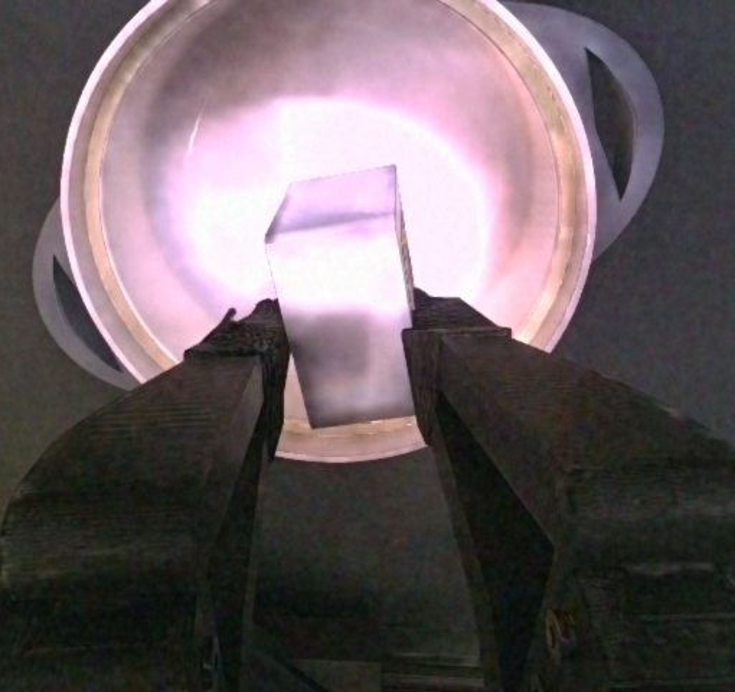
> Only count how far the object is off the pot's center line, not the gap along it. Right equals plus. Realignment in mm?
-8.2 mm
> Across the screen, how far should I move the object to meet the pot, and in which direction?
8.2 mm to the left
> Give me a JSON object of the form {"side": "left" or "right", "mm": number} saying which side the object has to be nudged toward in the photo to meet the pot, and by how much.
{"side": "left", "mm": 8.2}
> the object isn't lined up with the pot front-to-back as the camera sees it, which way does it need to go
forward, toward the camera
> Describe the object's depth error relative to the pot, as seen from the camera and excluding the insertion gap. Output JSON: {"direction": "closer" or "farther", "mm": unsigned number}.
{"direction": "farther", "mm": 1.2}
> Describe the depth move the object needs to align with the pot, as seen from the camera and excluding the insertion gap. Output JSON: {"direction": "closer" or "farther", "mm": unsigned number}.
{"direction": "closer", "mm": 1.2}
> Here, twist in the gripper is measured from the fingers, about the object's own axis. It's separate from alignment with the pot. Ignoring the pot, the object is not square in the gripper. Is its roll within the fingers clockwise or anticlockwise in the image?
Anticlockwise
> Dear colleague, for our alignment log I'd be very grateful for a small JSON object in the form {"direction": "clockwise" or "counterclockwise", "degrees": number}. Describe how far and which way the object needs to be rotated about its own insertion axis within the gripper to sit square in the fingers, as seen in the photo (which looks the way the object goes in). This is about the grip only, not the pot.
{"direction": "clockwise", "degrees": 10}
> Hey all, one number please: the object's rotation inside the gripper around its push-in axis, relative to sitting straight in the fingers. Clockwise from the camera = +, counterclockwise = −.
-10°
